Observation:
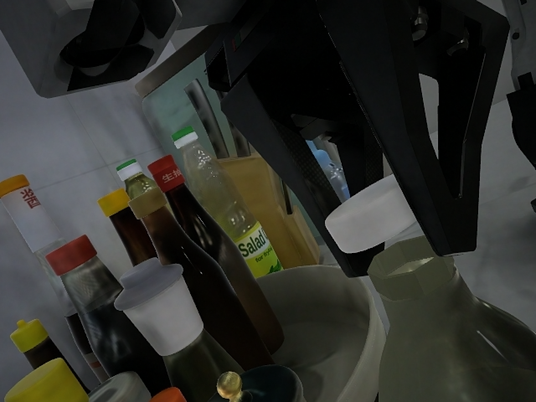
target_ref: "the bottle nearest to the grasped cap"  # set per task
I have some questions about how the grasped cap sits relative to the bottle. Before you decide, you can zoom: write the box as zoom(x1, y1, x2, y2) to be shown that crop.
zoom(290, 100, 500, 310)
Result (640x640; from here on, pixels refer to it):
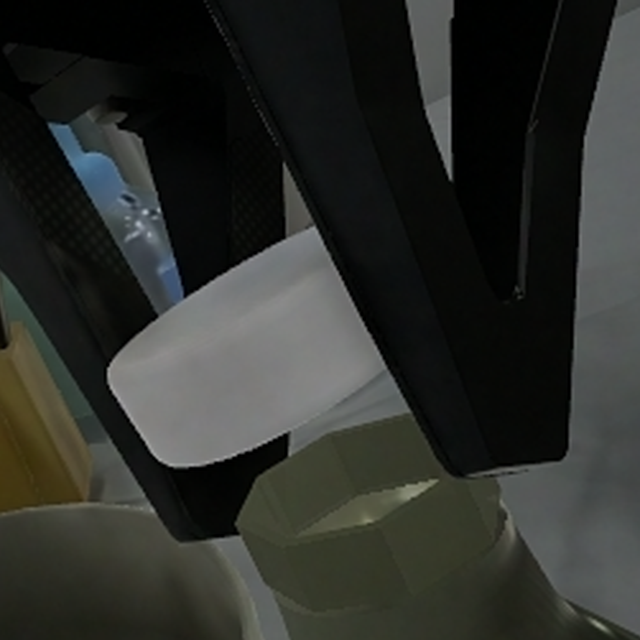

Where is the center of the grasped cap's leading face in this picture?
(292, 386)

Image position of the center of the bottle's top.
(351, 476)

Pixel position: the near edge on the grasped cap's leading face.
(308, 427)

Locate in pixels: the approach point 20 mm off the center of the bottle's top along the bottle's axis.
(272, 310)

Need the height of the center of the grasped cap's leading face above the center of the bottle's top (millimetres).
12 mm

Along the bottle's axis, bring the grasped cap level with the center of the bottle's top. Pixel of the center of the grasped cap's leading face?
(341, 489)

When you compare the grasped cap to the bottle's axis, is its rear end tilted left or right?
left

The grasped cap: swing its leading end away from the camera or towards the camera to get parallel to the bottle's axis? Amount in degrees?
away, 5.6°

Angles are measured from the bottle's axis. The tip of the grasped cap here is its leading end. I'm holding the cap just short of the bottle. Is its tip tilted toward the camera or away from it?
Toward the camera.
